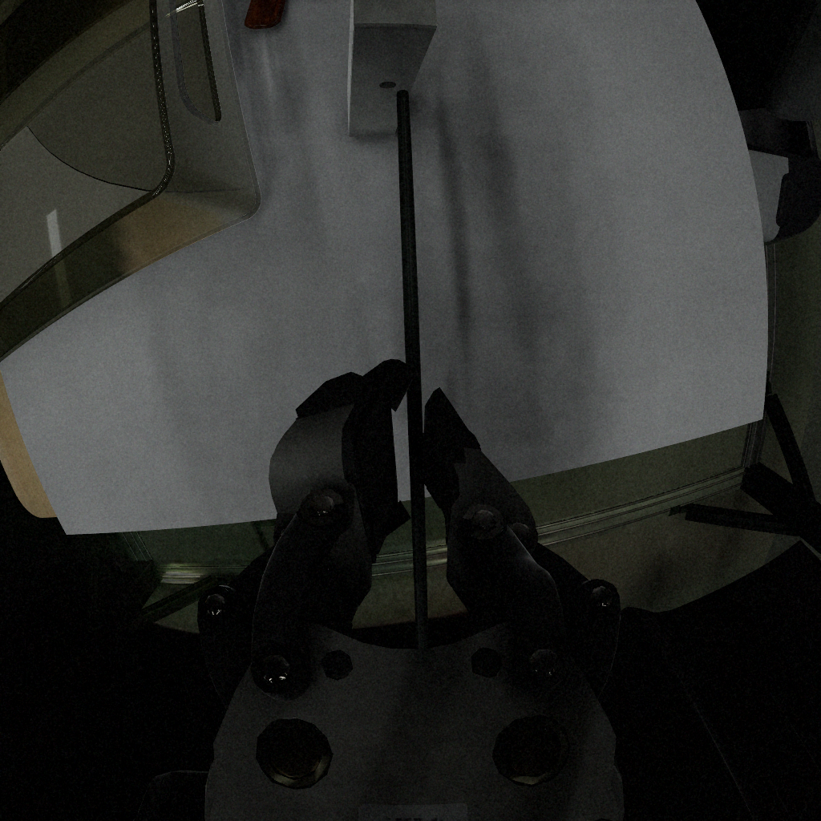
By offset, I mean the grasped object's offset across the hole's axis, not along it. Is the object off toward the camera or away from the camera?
toward the camera
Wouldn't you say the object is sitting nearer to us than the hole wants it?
Yes
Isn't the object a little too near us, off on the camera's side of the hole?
Yes
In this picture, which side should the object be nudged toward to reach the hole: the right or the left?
It should be nudged toward the left.
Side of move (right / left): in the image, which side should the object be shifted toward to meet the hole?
Left
